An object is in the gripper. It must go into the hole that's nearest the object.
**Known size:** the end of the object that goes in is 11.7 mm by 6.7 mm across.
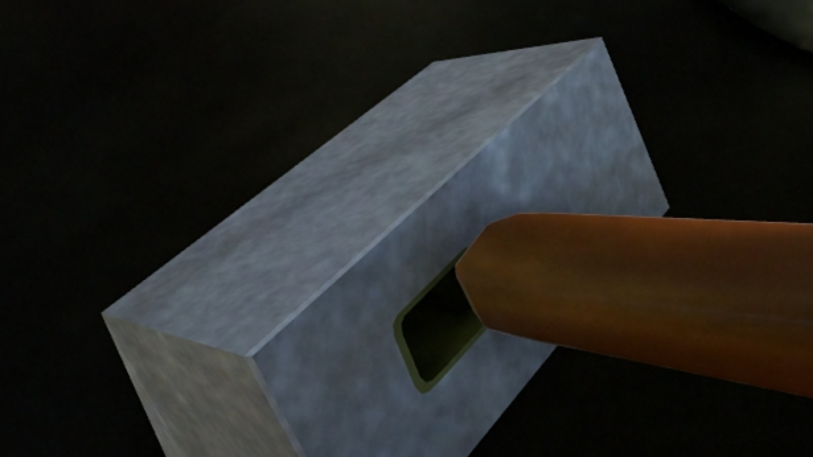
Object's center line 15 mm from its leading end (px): [606, 282]
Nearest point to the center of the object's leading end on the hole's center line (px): [490, 325]
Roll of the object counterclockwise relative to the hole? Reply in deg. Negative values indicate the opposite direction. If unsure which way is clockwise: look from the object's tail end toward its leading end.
+6
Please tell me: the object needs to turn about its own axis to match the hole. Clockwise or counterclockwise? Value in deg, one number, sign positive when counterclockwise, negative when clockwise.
-6
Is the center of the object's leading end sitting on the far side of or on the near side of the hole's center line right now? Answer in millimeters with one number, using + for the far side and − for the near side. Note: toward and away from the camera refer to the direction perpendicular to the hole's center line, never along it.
-3
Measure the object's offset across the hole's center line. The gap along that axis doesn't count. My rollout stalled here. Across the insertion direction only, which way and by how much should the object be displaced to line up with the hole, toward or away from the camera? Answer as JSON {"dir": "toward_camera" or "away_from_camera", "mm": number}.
{"dir": "away_from_camera", "mm": 3}
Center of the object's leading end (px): [479, 266]
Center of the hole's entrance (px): [448, 317]
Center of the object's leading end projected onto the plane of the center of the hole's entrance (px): [437, 261]
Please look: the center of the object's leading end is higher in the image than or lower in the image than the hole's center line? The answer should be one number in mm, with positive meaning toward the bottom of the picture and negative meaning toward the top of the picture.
-6
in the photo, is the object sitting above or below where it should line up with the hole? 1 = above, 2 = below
1
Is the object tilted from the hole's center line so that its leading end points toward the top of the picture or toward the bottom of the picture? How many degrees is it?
Up, 1°
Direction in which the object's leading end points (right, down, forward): [-0.62, 0.08, 0.78]
